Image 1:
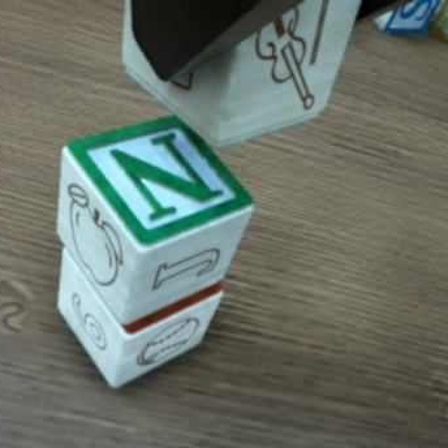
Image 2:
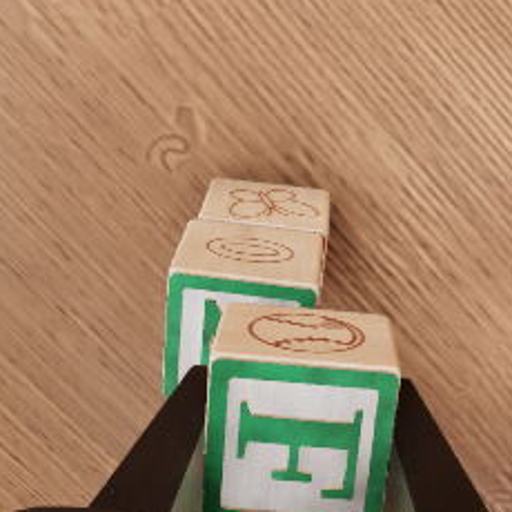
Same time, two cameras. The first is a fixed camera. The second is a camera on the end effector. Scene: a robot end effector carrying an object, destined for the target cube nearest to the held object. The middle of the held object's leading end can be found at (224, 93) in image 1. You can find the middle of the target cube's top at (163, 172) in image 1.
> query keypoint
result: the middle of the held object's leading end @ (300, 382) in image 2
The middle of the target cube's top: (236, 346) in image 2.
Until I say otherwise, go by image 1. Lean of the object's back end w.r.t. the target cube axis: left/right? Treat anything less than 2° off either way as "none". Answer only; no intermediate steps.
Left
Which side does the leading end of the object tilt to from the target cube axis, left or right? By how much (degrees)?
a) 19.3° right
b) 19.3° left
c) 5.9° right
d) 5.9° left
c
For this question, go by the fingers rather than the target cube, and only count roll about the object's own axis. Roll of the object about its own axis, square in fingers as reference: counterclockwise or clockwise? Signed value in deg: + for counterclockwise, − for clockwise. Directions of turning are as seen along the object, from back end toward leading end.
-1.5
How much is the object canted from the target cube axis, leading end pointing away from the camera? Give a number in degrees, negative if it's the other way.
-6.8
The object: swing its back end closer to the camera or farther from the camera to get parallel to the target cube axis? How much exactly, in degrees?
6.8° closer
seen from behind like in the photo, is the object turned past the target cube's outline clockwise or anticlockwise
anticlockwise
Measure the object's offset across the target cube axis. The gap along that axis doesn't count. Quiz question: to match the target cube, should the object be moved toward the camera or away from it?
Toward it
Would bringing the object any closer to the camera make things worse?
No
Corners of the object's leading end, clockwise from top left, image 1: (120, 69), (231, 47), (322, 116), (215, 150)
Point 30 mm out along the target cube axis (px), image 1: (196, 45)
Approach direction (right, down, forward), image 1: [-0.31, 0.53, 0.79]
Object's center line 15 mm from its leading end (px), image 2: (299, 414)
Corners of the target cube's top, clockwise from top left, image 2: (168, 272), (317, 290), (301, 416), (161, 399)
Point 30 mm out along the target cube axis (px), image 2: (219, 429)
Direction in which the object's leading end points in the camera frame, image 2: [0.02, -0.27, 0.96]
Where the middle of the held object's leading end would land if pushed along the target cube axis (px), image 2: (303, 343)
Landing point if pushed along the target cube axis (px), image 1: (206, 149)
